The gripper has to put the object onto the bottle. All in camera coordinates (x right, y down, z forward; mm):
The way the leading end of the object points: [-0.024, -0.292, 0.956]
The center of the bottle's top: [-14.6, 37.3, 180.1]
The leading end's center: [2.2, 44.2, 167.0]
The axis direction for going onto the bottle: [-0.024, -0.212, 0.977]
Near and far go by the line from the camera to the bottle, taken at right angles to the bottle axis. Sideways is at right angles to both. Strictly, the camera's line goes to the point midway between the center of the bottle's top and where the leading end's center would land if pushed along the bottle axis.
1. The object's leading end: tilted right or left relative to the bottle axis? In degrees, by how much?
0°
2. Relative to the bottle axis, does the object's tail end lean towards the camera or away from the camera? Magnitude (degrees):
Away, 5°
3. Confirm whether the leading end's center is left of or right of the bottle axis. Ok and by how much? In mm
Right, 17 mm
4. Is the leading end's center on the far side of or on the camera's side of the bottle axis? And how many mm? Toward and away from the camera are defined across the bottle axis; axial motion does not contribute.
Far side, 4 mm
